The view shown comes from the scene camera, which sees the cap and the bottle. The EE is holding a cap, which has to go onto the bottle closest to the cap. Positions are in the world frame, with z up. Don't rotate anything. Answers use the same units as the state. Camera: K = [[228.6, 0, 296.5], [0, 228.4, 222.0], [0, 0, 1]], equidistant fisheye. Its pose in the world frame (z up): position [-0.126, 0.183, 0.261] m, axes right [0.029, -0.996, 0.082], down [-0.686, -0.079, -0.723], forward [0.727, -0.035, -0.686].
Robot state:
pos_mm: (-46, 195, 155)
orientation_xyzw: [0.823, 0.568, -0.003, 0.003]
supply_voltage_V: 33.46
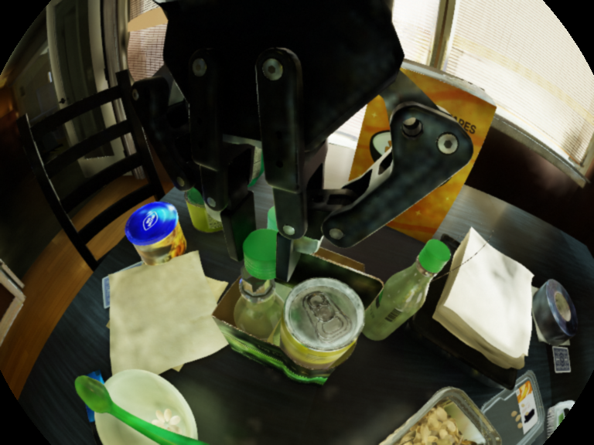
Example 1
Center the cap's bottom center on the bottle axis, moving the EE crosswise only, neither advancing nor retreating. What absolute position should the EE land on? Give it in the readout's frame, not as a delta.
(-46, 202, 155)
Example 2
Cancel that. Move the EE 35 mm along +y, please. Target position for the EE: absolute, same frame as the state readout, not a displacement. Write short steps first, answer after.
Now at (-46, 195, 155)
Move by (0, 35, 0)
x: -46 + 0 = -46
y: 195 + 35 = 230
z: 155 + 0 = 155
=> (-46, 230, 155)
